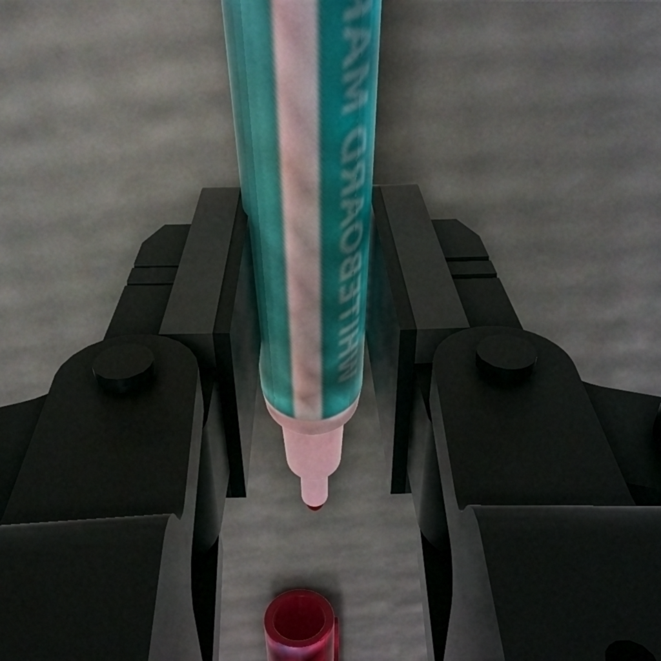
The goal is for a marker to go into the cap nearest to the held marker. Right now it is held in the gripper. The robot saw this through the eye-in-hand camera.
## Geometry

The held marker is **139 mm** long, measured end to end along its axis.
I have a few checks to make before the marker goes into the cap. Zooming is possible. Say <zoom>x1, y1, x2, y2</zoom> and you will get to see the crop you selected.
<zoom>180, 331, 510, 661</zoom>
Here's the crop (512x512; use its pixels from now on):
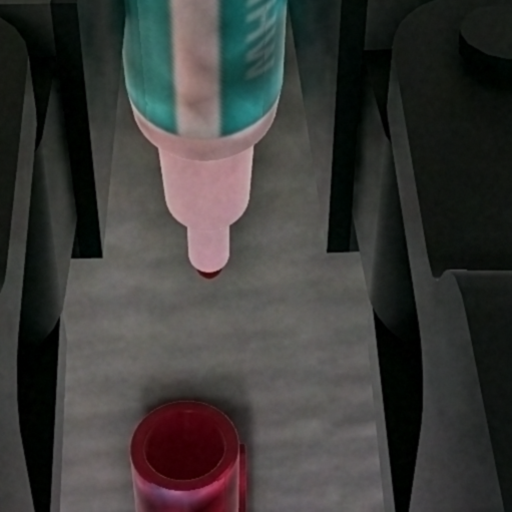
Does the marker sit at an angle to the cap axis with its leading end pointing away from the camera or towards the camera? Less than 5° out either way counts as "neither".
away
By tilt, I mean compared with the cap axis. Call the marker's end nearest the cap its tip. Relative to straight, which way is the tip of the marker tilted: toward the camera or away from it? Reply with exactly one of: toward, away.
away
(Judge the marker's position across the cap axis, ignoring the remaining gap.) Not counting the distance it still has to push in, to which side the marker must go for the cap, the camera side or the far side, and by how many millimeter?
To the camera side, 2.5 mm.
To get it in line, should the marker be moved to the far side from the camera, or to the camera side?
To the camera side, 2.5 mm.
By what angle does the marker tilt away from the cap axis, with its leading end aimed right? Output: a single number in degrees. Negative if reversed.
0
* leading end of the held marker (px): (209, 272)
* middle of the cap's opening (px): (184, 443)
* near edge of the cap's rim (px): (185, 478)
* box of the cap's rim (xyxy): [144, 410, 224, 478]
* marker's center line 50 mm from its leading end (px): (202, 23)
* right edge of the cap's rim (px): (225, 441)
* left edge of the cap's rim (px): (143, 445)
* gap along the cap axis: 30.3 mm
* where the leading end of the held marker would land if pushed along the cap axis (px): (213, 427)
